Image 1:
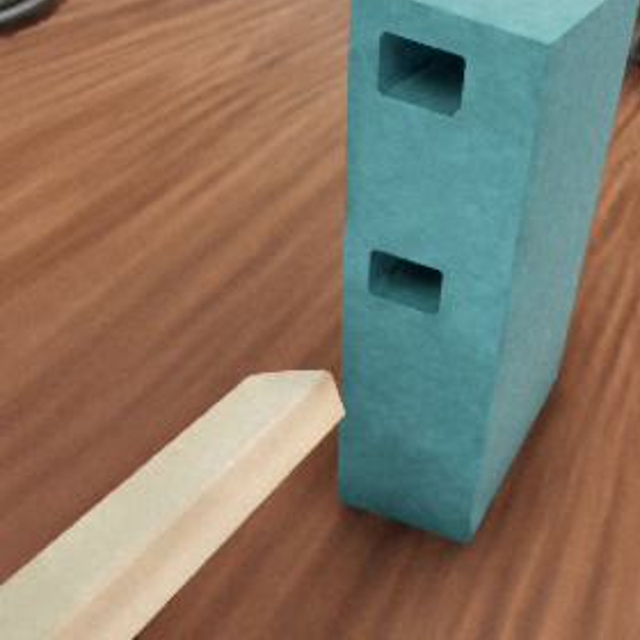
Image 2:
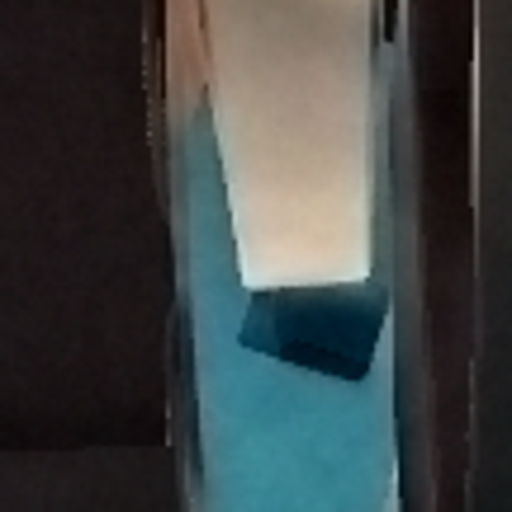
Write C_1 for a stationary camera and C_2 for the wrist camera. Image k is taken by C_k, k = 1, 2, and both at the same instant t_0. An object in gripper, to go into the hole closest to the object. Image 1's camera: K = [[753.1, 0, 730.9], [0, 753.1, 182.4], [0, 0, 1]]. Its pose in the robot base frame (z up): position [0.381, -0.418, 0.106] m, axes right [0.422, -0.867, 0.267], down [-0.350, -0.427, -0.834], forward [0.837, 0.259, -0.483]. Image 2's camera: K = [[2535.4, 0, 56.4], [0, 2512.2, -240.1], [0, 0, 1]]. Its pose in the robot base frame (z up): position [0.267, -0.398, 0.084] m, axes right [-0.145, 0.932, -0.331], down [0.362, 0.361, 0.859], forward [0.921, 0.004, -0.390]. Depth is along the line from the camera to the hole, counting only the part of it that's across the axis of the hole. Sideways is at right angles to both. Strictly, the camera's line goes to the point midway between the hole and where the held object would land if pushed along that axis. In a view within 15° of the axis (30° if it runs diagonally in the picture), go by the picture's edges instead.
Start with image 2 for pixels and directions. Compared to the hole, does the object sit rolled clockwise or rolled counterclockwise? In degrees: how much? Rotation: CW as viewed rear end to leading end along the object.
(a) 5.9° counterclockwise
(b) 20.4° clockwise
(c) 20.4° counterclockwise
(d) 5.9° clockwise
c
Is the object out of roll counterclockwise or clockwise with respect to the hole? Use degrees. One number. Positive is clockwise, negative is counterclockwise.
-20.4
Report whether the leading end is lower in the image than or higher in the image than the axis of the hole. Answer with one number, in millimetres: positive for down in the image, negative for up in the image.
0.0
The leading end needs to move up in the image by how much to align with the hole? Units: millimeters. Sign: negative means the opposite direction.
0.0
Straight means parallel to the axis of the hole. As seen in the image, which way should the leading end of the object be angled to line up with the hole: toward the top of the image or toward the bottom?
bottom
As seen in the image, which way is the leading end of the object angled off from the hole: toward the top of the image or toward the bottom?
top
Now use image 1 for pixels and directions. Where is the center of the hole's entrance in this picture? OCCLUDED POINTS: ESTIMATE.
[404, 282]
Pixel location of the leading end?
[305, 390]
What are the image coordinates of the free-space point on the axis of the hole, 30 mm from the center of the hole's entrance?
[205, 494]
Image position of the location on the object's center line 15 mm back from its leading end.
[172, 514]
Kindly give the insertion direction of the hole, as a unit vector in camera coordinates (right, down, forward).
[0.16, -0.46, 0.88]
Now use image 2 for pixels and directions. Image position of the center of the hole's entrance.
[315, 316]
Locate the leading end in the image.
[302, 242]
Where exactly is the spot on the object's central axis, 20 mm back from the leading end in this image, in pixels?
[292, 162]
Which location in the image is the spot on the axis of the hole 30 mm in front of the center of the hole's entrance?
[295, 182]
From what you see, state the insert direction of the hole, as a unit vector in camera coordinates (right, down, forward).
[0.13, 0.45, 0.88]
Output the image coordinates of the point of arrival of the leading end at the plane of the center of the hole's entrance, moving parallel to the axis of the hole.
[313, 316]
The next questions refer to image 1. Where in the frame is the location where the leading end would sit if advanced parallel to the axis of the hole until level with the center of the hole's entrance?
[405, 283]
